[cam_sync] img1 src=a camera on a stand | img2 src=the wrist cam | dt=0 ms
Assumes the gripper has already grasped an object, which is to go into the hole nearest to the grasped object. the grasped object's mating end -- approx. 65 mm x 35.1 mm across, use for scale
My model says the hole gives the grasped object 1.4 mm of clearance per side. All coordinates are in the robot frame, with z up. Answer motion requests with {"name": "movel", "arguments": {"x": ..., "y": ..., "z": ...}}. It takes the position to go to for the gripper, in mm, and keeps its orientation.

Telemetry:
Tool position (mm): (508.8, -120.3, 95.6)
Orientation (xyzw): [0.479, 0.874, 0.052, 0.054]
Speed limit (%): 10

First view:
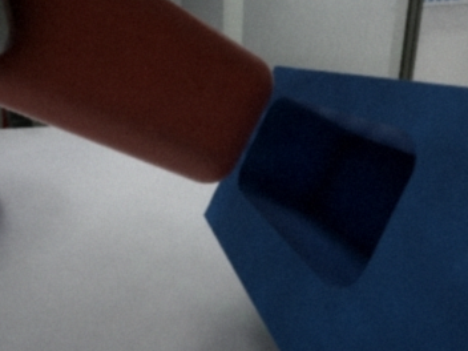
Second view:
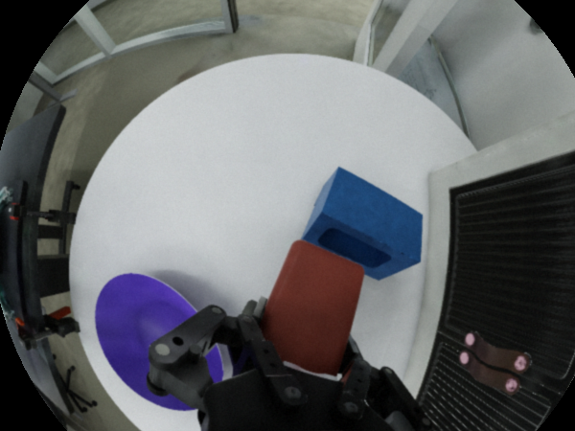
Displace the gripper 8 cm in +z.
{"name": "movel", "arguments": {"x": 508.8, "y": -120.3, "z": 175.6}}
